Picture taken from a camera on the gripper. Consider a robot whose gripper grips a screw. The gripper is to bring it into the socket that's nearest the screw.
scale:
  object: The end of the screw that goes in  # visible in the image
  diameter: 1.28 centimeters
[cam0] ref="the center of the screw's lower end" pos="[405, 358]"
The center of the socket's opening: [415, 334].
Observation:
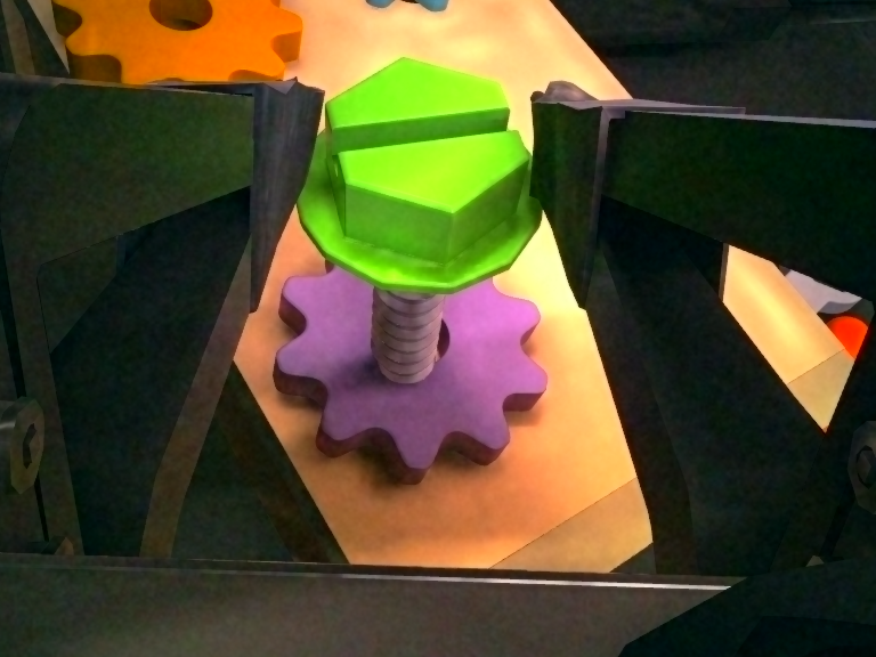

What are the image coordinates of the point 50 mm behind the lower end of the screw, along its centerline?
[425, 179]
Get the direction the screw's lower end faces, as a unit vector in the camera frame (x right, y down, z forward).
[-0.09, 0.52, 0.85]
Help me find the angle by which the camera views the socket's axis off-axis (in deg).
32°
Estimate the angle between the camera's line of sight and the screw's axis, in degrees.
30°
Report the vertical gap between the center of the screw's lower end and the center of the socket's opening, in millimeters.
2 mm
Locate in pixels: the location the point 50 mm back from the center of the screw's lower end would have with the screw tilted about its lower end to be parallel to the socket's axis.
[476, 189]
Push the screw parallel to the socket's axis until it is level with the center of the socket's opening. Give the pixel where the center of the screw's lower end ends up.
[403, 364]
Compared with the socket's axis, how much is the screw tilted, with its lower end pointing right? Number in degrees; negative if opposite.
+8
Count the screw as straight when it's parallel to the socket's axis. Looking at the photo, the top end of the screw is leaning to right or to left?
left
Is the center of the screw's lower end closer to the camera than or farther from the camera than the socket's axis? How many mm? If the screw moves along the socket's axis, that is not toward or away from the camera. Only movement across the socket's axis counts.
Closer, 7 mm
